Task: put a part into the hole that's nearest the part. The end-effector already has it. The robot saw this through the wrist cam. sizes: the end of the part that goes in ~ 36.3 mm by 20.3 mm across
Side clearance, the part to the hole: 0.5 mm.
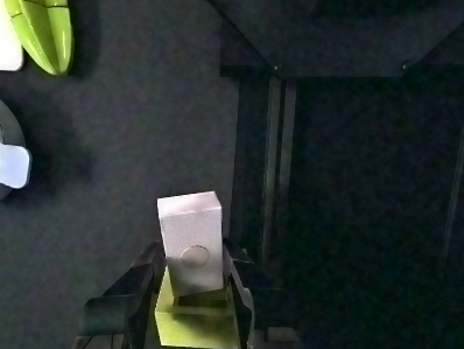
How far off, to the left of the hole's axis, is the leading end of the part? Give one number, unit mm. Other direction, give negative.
2.7
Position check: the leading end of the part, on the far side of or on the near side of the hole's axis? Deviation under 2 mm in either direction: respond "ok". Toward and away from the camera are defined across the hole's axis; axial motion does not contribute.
far side
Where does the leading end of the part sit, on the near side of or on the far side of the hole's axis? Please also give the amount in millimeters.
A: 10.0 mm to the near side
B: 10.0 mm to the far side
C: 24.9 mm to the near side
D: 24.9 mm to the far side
B
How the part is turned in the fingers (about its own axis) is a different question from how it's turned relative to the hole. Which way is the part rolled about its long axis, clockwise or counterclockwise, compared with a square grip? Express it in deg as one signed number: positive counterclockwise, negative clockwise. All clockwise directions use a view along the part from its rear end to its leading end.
9
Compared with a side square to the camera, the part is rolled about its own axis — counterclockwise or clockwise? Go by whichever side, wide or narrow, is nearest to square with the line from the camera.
counterclockwise
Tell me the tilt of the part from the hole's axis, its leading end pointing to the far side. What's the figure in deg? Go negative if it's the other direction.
0
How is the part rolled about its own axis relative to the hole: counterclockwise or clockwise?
counterclockwise
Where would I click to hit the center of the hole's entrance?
(200, 294)
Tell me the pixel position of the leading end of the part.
(196, 282)
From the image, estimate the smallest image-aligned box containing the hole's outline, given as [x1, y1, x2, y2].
[172, 282, 227, 308]
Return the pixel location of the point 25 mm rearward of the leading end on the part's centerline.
(193, 257)
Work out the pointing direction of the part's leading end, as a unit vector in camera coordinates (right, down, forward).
[0.07, 0.82, 0.57]
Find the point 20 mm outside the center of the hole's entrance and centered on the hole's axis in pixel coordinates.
(199, 274)
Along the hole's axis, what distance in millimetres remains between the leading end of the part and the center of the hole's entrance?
1.4 mm
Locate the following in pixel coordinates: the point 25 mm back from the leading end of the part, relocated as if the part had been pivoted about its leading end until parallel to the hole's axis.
(194, 257)
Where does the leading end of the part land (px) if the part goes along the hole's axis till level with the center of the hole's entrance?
(196, 284)
